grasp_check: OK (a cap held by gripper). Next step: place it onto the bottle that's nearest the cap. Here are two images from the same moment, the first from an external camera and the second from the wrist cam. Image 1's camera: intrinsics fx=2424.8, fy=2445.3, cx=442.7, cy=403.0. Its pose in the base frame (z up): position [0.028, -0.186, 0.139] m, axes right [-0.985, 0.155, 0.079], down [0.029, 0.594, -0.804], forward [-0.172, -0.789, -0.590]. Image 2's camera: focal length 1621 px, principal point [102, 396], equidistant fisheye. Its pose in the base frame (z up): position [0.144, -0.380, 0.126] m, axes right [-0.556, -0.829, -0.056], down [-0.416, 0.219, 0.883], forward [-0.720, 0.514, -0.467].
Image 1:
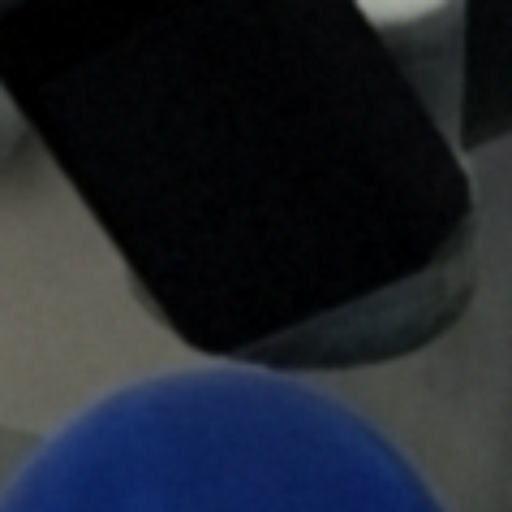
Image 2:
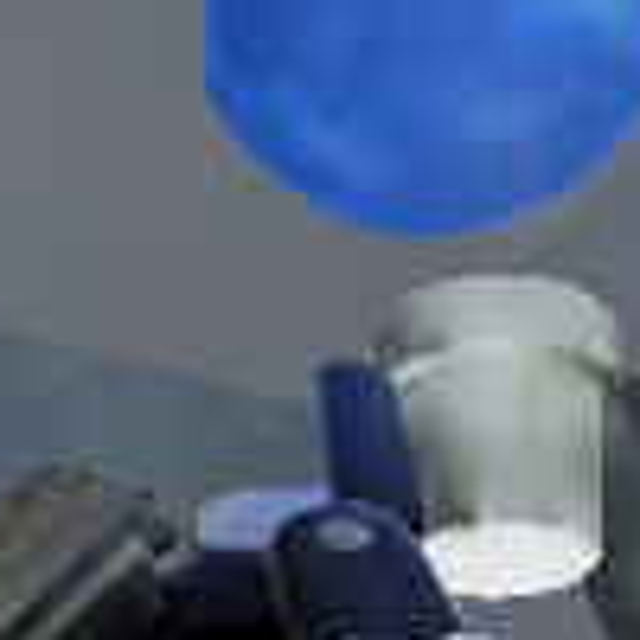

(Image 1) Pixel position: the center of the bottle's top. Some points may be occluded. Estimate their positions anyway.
[237, 436]
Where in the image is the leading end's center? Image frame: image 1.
[300, 267]
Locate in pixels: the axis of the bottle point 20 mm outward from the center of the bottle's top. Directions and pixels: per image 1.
[245, 208]
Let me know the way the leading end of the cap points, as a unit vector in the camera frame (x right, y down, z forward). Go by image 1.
[-0.09, 0.79, 0.60]
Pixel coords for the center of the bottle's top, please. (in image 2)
[466, 198]
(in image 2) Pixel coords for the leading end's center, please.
[492, 337]
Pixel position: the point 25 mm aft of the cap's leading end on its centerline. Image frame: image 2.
[502, 565]
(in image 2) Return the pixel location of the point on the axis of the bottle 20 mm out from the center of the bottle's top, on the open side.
[478, 364]
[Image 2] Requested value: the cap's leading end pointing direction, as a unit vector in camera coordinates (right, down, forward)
[0.07, -0.89, 0.45]
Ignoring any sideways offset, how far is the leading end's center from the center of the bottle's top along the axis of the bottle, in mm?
15 mm
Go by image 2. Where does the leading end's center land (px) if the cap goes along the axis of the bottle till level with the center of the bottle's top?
[483, 217]
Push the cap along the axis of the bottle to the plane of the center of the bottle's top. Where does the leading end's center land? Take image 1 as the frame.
[291, 433]
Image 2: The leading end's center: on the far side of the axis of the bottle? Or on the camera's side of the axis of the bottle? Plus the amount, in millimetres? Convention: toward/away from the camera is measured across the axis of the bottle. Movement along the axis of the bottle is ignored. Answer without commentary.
far side, 4 mm
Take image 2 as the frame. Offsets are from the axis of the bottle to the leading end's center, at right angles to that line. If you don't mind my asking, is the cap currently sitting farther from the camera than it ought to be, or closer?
farther
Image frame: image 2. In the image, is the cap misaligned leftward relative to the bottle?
No
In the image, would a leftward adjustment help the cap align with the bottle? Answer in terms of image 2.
Yes
